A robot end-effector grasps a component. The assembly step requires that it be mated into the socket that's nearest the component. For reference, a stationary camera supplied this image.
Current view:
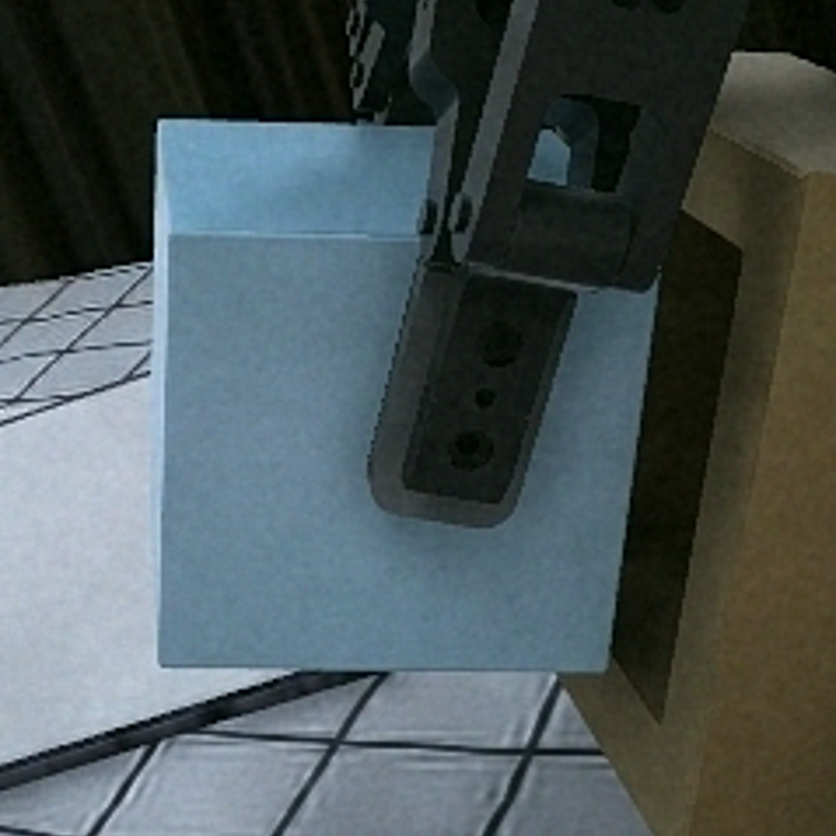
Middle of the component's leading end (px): [582, 384]
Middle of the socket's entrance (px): [616, 411]
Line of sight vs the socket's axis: 70 degrees
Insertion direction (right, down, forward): [0.99, 0.02, 0.12]
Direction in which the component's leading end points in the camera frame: [1.00, 0.01, 0.05]
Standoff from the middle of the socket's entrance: 5.5 mm
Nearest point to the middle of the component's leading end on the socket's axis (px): [584, 411]
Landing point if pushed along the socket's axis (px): [614, 385]
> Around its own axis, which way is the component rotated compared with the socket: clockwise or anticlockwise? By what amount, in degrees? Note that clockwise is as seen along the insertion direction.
Clockwise, 2 degrees
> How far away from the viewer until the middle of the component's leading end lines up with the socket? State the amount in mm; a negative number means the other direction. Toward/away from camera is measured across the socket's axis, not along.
-1.4
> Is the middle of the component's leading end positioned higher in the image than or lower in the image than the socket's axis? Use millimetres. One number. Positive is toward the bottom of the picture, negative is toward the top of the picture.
-4.5
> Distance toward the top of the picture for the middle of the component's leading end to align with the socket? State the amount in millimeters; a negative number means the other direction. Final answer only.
-4.5
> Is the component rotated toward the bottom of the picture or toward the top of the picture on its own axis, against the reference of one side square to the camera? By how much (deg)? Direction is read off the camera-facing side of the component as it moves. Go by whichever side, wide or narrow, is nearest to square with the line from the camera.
Down, 21 degrees
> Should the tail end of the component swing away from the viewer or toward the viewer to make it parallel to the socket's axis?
Toward
